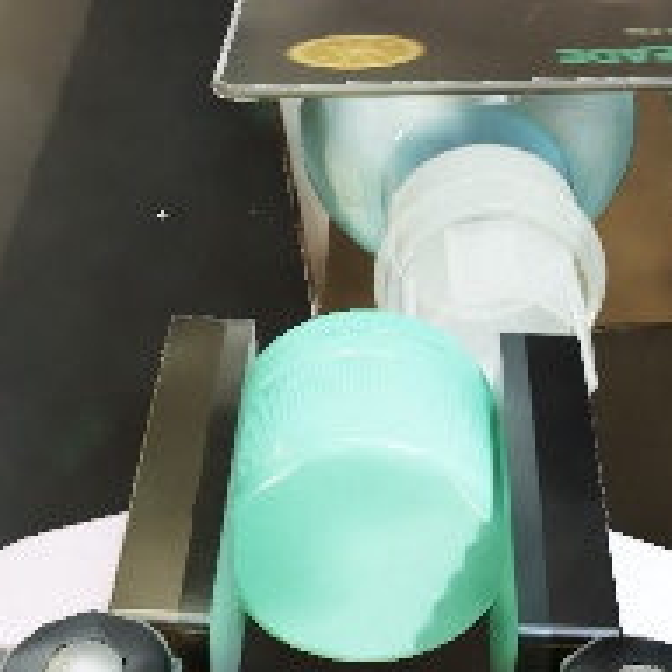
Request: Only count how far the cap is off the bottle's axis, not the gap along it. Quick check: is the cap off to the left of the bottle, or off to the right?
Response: It's off to the left.
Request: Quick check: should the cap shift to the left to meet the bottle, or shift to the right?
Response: It should shift to the right.
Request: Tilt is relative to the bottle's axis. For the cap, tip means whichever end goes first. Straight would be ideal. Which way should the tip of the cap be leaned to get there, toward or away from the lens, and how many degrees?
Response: Away from the lens, 4°
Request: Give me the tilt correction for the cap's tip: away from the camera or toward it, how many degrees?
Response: Away from the camera, 4°
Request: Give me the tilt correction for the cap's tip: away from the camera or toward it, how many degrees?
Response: Away from the camera, 4°
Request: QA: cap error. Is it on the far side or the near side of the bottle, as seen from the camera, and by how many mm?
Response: Near side, 4 mm
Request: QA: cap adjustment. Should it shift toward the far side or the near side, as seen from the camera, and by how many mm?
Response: Far side, 4 mm
